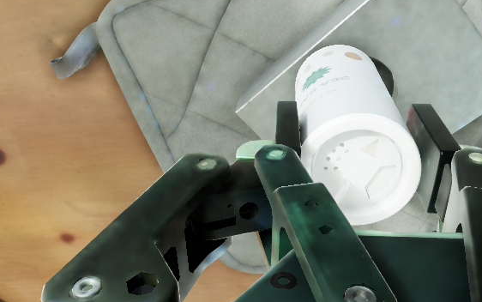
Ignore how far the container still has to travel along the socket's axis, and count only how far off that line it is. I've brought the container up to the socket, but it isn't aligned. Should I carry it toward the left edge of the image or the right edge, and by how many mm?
The right edge, 6.6 mm
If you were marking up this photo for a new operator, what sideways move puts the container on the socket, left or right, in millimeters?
Right, 6.6 mm
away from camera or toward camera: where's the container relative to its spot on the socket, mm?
toward camera, 9.8 mm
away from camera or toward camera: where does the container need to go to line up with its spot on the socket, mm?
away from camera, 9.8 mm
